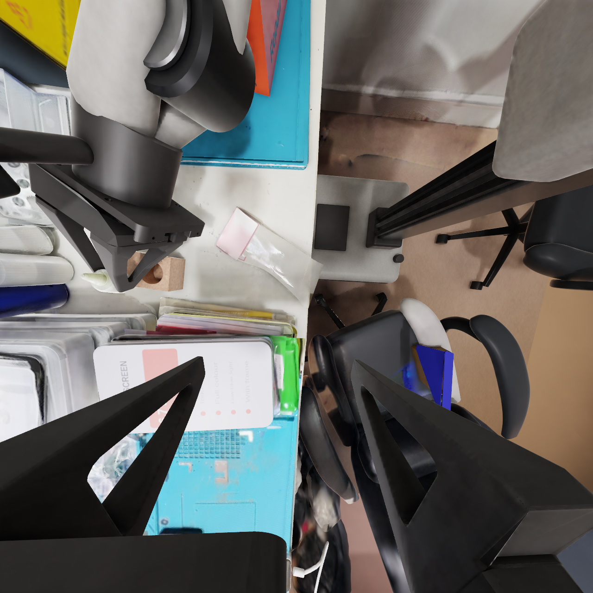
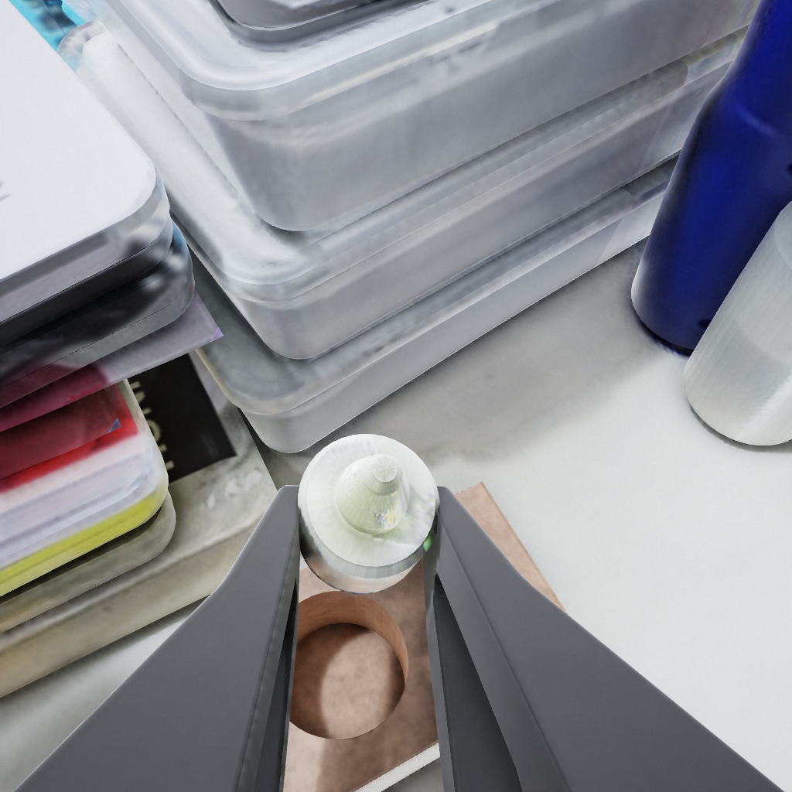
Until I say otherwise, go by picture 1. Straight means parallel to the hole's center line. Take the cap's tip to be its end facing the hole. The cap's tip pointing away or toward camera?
away
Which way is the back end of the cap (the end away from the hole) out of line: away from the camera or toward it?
Toward it
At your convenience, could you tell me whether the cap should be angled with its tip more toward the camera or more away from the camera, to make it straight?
Toward
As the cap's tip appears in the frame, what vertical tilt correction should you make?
Tip tilted up
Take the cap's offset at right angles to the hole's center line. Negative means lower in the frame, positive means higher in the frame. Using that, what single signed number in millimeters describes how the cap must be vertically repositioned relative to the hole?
+10 mm
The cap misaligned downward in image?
Yes
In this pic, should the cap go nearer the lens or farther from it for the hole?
Nearer
